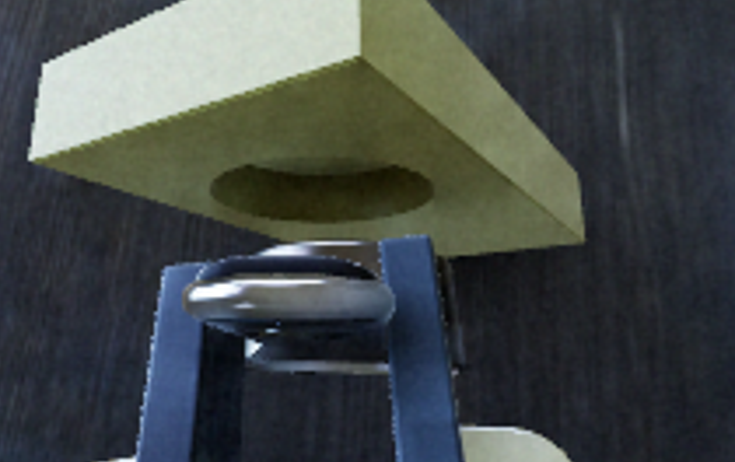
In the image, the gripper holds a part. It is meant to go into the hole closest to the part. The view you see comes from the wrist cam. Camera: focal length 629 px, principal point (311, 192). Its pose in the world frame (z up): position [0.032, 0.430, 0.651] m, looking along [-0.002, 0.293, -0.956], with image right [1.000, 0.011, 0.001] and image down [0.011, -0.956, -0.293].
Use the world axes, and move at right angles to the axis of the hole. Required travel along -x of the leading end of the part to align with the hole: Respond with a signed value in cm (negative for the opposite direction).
0.55
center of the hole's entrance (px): (321, 195)

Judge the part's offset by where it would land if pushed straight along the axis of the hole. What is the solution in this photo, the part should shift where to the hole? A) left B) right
A
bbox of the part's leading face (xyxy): [236, 236, 449, 281]
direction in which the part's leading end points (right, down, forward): [0.02, -0.95, 0.31]
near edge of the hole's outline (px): (319, 156)

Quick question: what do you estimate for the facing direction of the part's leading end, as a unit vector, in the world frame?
[0.01, 1.00, -0.02]
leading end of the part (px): (342, 262)
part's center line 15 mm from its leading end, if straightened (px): (342, 319)
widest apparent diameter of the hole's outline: 226 px
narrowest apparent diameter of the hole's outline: 66 px

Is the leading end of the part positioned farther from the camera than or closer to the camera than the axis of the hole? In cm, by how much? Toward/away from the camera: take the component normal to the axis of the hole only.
Hard to tell from this view: somewhere between 1.00 cm closer and 0.50 cm farther. A closer look or another angle would help.

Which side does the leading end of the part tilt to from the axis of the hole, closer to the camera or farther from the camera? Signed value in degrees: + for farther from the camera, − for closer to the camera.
1
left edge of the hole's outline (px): (211, 195)
